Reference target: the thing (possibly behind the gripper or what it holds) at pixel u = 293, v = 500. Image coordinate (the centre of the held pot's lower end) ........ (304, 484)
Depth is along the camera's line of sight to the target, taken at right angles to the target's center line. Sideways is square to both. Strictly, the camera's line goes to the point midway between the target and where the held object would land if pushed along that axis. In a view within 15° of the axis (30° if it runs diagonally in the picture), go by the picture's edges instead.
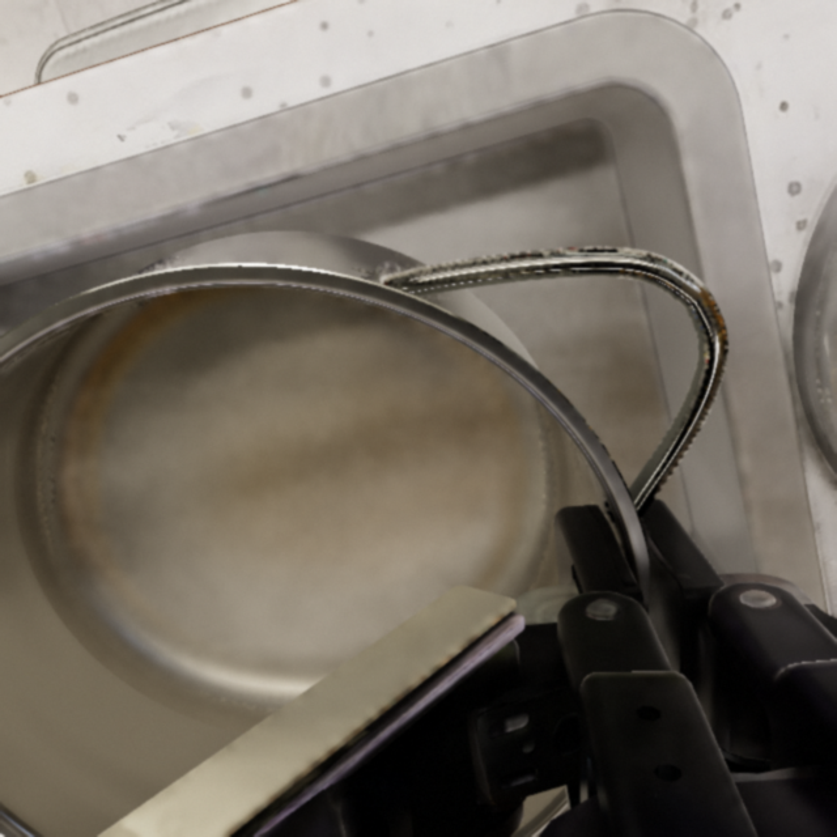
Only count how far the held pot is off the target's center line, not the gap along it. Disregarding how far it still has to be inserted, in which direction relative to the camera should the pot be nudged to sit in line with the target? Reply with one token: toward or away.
away
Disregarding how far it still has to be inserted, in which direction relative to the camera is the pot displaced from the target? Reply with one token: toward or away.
toward
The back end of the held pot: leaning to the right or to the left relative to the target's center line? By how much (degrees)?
7° right
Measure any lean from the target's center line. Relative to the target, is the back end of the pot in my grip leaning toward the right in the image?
Yes
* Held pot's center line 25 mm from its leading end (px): (292, 538)
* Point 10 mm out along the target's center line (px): (284, 516)
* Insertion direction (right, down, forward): [0.10, -0.32, 0.94]
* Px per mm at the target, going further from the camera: 3.4
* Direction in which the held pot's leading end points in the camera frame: [-0.02, -0.38, 0.93]
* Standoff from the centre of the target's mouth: 29.8 mm
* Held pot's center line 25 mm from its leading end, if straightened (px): (277, 532)
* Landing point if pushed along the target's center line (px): (328, 439)
